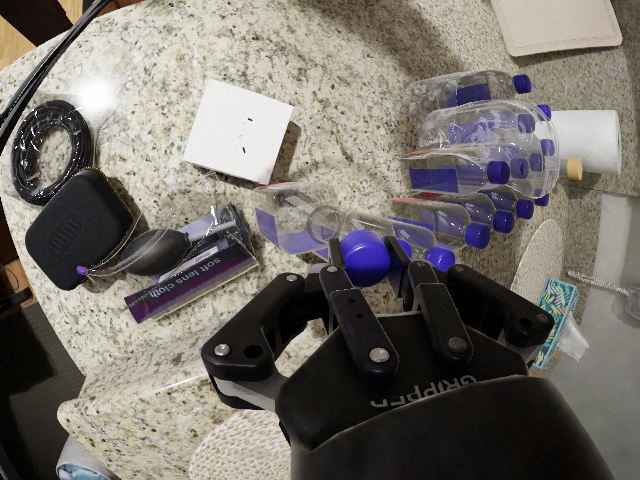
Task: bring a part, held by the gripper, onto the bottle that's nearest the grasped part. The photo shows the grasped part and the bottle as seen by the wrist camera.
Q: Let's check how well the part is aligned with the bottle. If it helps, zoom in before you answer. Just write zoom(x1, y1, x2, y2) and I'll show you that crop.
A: zoom(300, 170, 420, 290)
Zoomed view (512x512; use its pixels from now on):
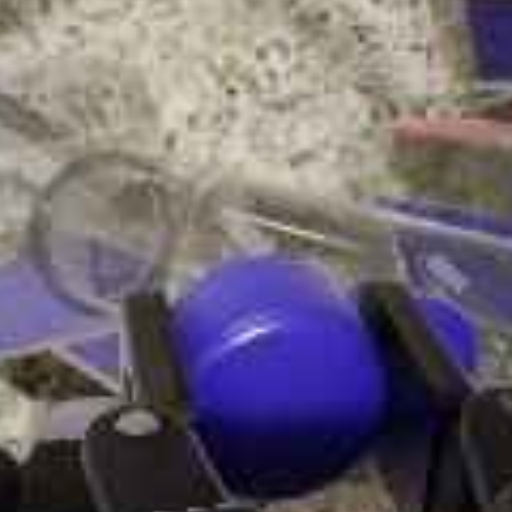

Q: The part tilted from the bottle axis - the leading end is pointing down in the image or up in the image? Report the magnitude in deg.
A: 18 deg up

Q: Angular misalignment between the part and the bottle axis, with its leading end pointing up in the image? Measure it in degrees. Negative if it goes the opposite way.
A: 18

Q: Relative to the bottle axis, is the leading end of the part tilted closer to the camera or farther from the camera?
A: Farther

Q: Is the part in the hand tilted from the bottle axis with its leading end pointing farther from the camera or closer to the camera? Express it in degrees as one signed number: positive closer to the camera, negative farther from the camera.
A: -15
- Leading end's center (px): (257, 351)
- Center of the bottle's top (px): (155, 251)
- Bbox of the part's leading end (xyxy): [154, 254, 358, 441]
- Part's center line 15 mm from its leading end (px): (277, 399)
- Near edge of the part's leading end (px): (168, 307)
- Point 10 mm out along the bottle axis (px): (183, 261)
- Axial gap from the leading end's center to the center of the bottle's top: 35.7 mm
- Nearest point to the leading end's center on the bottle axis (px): (267, 292)
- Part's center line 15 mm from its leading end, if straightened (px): (315, 377)
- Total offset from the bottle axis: 8.9 mm
